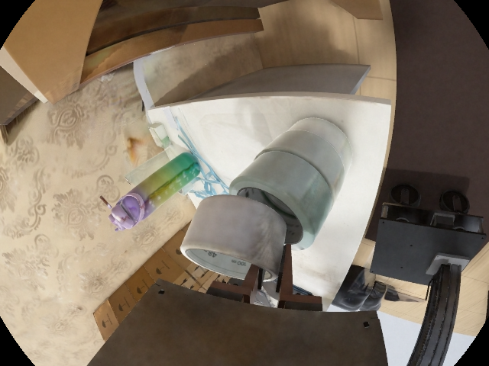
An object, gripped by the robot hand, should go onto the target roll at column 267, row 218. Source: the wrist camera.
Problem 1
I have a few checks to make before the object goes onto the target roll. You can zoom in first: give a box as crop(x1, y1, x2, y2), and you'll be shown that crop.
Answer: crop(160, 80, 370, 290)
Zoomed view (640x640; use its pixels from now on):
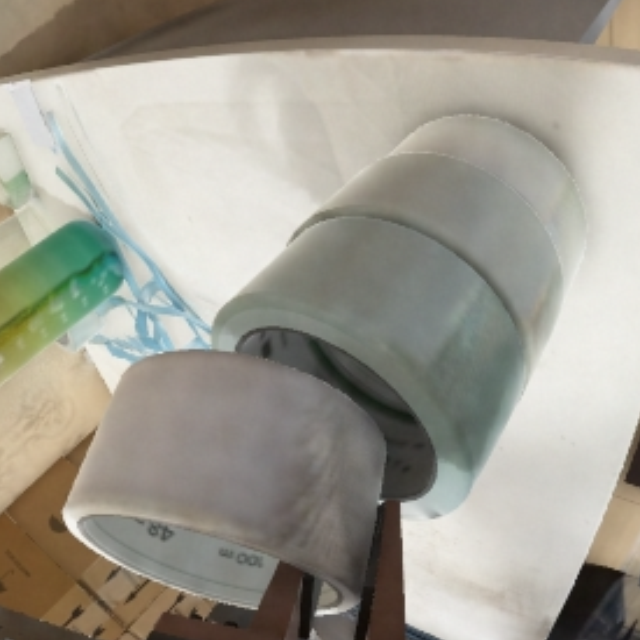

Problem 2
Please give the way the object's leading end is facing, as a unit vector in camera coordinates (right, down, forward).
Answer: [0.24, -0.75, 0.62]

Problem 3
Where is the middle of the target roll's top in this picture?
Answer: [328, 423]

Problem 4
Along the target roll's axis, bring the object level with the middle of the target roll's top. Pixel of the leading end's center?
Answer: [284, 392]

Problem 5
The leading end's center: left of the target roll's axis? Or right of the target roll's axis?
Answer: left

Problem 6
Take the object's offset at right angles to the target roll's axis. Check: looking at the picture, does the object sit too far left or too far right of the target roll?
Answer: Too far left

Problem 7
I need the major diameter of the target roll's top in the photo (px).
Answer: 310

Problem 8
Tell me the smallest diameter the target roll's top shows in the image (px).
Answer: 152

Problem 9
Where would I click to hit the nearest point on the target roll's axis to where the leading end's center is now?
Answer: [293, 465]

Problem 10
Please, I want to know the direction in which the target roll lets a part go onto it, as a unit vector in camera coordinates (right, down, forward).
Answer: [0.61, -0.60, 0.52]

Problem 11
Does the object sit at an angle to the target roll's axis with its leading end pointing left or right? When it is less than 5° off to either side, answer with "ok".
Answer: left

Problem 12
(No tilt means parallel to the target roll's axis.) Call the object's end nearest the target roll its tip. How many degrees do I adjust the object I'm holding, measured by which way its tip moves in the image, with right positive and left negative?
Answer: 23°

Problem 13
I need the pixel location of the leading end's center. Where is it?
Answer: [248, 432]

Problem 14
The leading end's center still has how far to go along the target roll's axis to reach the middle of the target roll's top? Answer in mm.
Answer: 19.8 mm
